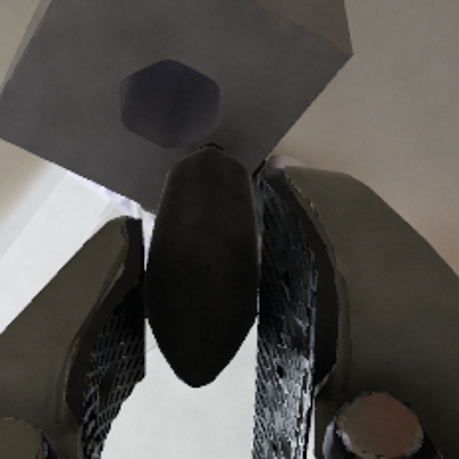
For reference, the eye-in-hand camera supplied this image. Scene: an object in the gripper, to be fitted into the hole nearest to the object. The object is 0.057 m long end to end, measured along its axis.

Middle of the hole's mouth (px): [169, 105]
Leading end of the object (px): [211, 154]
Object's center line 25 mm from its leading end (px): [205, 234]
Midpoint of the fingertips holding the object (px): [204, 229]
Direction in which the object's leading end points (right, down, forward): [0.05, -0.51, 0.86]
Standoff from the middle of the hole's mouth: 3 mm
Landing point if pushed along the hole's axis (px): [211, 145]
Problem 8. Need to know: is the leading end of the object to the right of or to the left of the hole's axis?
Right
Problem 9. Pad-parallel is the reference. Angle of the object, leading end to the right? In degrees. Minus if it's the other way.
1
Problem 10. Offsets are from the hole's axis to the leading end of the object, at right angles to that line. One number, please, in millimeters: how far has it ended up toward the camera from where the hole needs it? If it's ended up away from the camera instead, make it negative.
-9 mm
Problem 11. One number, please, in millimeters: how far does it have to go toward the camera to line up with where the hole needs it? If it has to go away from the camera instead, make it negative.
+9 mm
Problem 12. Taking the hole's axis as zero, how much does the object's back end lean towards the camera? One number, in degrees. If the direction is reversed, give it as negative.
5
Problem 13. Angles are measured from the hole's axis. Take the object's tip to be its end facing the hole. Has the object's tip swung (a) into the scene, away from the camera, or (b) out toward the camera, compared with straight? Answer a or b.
a
